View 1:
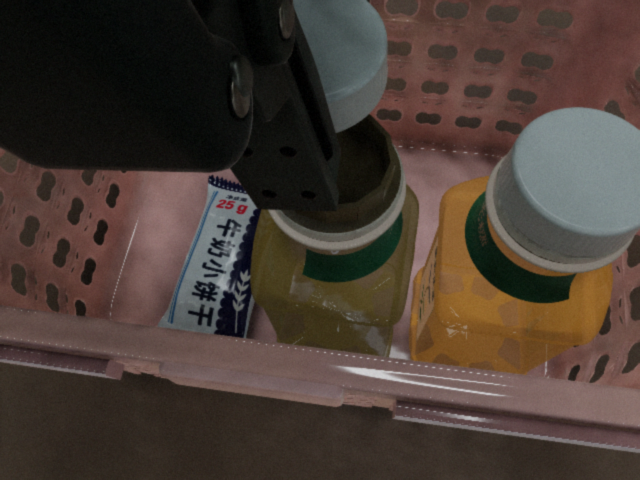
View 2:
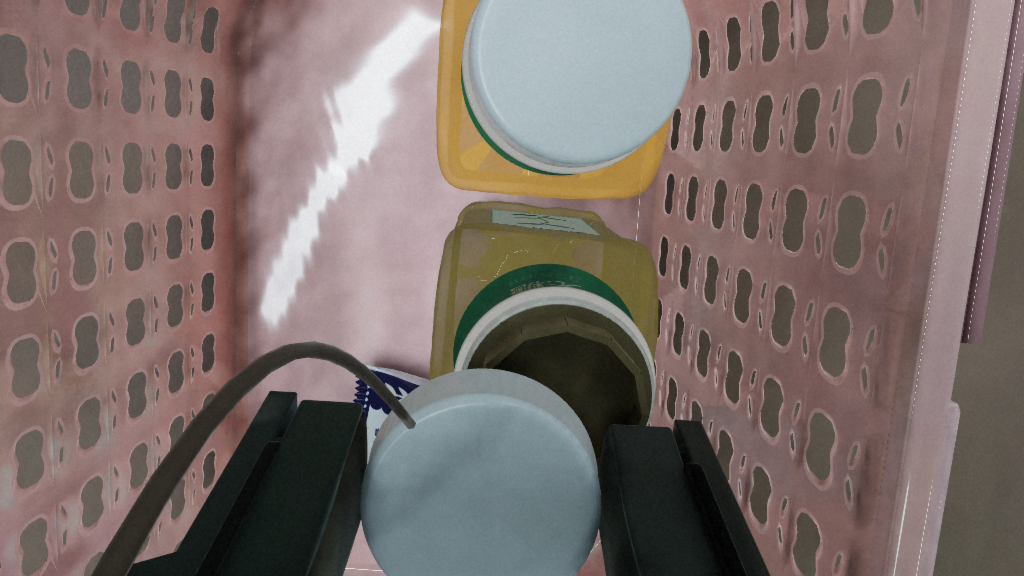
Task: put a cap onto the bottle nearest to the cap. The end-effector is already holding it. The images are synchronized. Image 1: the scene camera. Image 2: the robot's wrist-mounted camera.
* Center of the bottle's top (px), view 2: (561, 411)
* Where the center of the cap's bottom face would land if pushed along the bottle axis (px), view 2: (483, 445)
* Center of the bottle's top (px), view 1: (333, 155)
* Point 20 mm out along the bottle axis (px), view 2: (571, 452)
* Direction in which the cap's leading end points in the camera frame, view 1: [0.06, 0.42, 0.91]
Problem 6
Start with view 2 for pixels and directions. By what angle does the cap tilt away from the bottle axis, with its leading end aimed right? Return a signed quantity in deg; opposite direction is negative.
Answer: 1.0
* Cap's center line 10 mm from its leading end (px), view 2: (481, 504)
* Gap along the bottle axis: 14.5 mm
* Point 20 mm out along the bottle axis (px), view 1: (332, 109)
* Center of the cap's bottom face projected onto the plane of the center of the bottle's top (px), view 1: (313, 109)
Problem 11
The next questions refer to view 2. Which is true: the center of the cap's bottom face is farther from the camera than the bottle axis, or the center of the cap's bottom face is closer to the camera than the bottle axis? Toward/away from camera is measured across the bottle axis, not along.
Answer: Farther
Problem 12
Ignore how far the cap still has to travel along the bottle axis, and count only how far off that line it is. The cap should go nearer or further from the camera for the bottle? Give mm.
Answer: Nearer, 5.1 mm.
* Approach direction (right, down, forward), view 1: [0.04, 0.40, 0.92]
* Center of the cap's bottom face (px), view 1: (311, 75)
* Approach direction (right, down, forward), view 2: [-0.02, -0.18, 0.98]
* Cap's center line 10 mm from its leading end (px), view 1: (308, 46)
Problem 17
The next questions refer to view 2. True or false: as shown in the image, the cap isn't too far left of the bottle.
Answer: False
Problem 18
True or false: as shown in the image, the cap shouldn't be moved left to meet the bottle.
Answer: True
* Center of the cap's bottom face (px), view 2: (482, 477)
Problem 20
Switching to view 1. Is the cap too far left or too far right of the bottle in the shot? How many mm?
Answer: Left, 4.6 mm
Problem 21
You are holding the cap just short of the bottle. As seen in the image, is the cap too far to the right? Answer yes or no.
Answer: No
